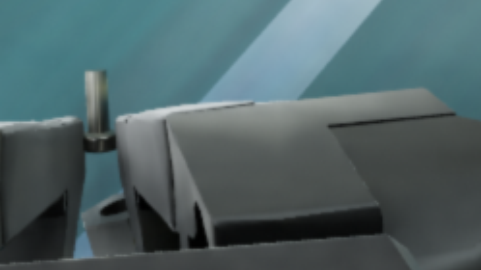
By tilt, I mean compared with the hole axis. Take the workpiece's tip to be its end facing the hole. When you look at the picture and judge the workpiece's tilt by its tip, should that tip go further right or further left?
The tip should go further right.
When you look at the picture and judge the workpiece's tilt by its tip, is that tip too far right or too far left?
The tip is too far left.
